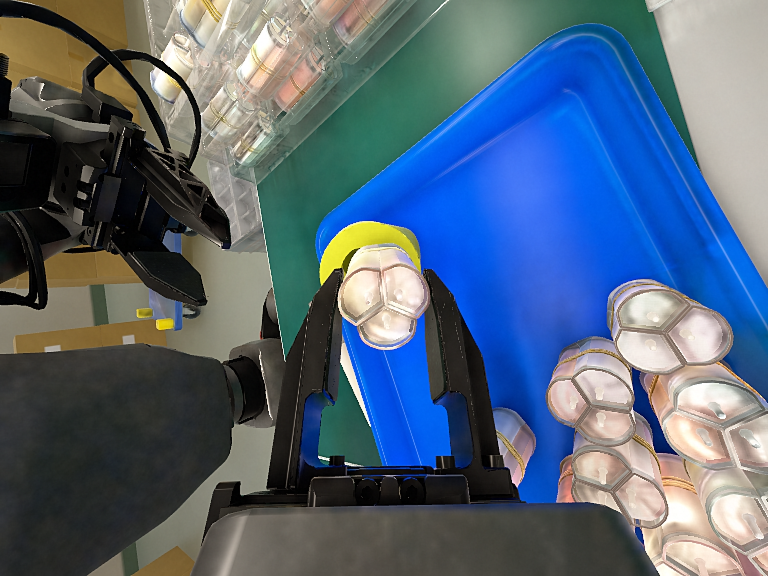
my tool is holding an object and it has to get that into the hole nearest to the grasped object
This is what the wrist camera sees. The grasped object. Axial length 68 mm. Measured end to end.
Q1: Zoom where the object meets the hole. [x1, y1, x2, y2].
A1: [300, 200, 440, 340]
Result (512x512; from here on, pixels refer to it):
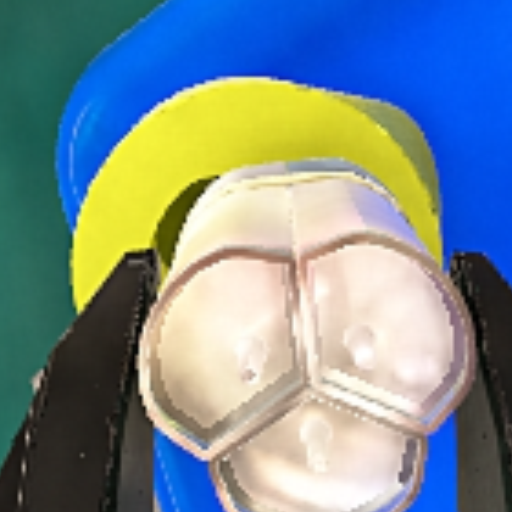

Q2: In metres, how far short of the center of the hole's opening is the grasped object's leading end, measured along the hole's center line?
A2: Can't tell exactly from nearly end-on: roughly 0.0020 to 0.0220 m. A look from the side would help.

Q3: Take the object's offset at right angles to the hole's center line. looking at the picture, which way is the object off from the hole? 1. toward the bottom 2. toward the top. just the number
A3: 2

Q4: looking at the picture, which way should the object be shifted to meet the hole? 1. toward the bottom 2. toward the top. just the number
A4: 1
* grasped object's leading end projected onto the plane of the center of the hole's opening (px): (288, 251)
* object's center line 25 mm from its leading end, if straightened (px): (313, 306)

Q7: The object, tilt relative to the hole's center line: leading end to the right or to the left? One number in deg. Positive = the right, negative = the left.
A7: 4

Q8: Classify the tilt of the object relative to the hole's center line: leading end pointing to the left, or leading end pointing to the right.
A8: right
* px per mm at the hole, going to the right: 5.7

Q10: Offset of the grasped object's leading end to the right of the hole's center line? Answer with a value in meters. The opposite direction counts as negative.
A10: 0.0049
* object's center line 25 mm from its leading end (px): (301, 304)
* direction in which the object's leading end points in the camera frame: [-0.03, -0.23, 0.97]
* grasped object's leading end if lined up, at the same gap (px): (266, 294)
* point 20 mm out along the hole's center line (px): (267, 297)
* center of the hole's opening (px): (260, 272)
